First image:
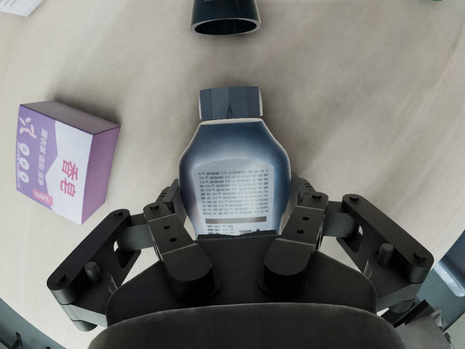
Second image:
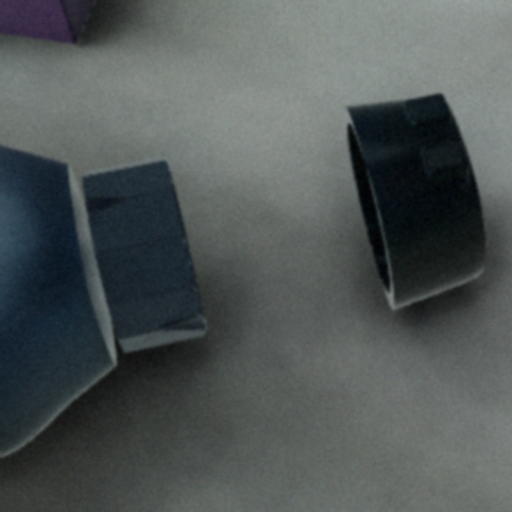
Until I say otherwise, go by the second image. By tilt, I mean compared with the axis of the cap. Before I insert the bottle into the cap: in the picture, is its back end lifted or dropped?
Lifted
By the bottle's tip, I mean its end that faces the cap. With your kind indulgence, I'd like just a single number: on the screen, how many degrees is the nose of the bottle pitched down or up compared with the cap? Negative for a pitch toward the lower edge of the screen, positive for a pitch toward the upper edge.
-2°
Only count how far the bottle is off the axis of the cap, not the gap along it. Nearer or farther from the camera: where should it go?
farther
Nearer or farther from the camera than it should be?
nearer
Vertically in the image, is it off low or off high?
High
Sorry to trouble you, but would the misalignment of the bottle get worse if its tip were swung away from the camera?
Yes
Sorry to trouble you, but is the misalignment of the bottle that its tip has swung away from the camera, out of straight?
Yes
